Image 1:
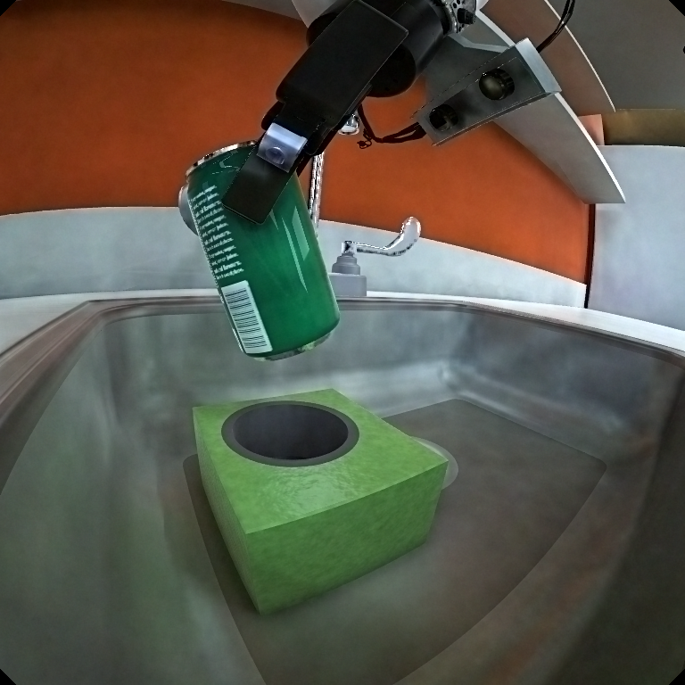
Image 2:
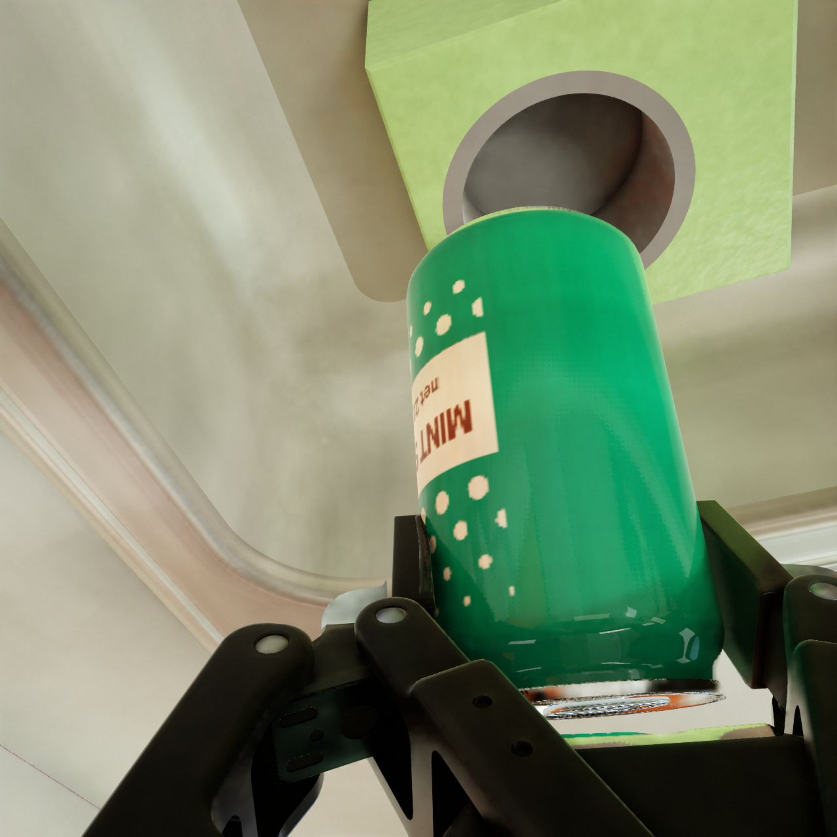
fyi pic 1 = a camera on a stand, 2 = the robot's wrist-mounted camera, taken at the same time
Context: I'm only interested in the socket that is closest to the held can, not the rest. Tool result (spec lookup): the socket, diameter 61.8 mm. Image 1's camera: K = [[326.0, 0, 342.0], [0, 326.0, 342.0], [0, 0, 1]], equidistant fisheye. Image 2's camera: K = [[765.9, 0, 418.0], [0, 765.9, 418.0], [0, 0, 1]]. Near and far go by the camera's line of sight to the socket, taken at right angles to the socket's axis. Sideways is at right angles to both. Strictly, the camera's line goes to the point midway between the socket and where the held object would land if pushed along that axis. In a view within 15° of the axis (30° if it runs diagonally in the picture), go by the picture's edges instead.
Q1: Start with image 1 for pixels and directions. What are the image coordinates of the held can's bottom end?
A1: [294, 341]

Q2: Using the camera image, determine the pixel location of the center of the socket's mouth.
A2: [290, 427]

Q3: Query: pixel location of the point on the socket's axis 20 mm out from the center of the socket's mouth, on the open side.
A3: [290, 393]

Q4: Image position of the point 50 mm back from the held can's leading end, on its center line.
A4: [263, 254]

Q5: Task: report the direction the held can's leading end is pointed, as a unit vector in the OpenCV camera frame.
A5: [0.28, 0.90, 0.34]

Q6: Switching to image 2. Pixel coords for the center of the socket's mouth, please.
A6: [567, 200]

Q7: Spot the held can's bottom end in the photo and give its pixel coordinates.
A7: [519, 269]

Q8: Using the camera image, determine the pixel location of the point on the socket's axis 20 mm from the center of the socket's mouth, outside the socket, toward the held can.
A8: [580, 235]

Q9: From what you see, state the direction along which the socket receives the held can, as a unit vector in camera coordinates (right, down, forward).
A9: [-0.03, -0.68, 0.73]

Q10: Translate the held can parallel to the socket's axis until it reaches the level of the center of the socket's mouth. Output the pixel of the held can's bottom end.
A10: [500, 190]

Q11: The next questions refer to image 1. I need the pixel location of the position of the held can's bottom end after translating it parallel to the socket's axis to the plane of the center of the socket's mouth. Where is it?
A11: [292, 411]

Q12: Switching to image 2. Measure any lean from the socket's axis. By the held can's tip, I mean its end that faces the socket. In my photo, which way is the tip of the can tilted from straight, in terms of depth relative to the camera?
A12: Toward the camera

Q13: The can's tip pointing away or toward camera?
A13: toward

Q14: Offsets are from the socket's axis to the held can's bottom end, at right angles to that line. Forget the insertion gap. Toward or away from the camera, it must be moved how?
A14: Away from the camera

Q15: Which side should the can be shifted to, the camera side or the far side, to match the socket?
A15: The far side, 10 mm.

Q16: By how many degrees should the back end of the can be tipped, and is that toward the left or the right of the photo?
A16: 6°, toward the right.

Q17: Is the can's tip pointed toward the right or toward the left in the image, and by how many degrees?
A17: Toward the right, 6°

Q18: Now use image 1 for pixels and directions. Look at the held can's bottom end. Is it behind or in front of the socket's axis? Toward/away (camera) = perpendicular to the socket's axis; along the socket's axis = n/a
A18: Behind
